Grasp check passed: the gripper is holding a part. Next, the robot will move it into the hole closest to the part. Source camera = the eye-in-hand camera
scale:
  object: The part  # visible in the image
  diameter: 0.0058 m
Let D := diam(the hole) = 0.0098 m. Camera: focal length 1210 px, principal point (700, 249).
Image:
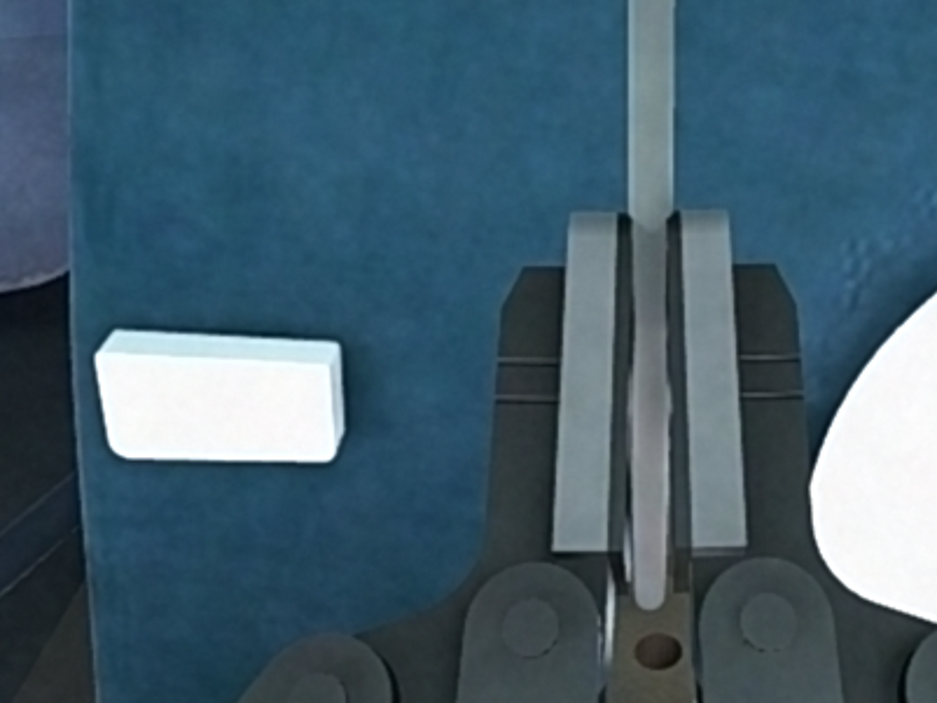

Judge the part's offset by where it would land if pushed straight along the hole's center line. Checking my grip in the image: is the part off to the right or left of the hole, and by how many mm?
Left, 2 mm

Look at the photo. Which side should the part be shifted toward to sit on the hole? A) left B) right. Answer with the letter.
B

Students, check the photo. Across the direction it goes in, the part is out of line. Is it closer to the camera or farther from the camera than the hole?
Farther

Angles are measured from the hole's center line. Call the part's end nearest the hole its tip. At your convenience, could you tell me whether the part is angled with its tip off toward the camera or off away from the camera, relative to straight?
Away

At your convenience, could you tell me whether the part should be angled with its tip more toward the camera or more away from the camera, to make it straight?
Toward

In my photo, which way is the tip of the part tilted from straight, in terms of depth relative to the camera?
Away from the camera
